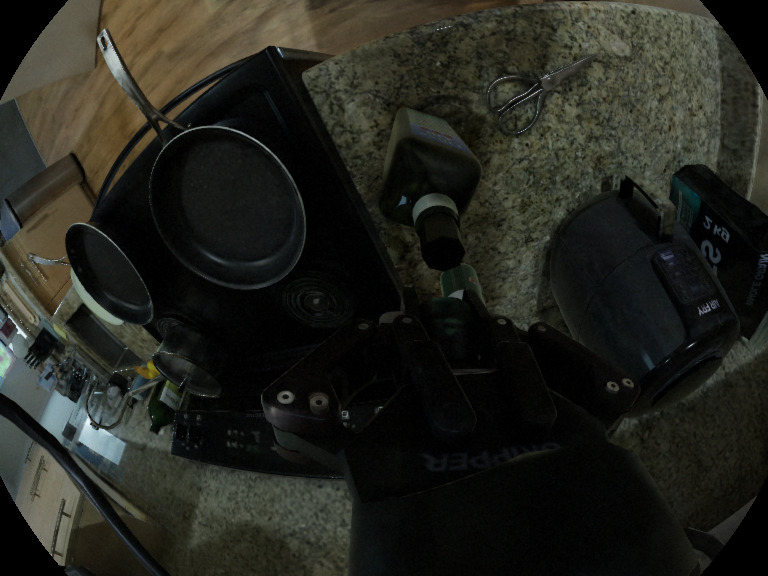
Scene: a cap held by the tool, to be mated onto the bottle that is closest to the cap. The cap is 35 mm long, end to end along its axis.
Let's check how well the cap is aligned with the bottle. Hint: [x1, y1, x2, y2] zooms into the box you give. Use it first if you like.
[290, 190, 520, 420]
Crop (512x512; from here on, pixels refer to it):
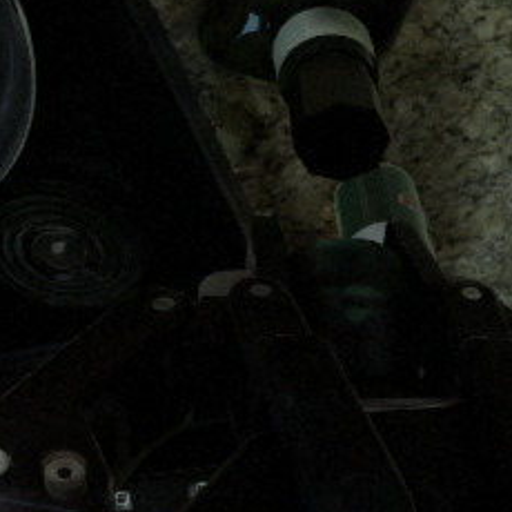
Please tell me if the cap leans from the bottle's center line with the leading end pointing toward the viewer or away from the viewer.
toward
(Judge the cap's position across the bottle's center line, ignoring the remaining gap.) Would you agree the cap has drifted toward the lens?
No
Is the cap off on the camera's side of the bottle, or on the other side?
the other side
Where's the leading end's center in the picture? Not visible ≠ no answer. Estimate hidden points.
x=338, y=277
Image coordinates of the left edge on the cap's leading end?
x=275, y=286
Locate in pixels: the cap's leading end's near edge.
x=331, y=237
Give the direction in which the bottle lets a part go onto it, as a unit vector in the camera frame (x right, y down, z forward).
[0.04, -0.67, 0.74]
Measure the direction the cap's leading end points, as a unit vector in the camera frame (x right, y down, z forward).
[0.02, -0.76, 0.65]
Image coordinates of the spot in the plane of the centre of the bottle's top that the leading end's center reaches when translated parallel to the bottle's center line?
x=327, y=195
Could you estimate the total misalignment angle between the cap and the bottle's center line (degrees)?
7.3
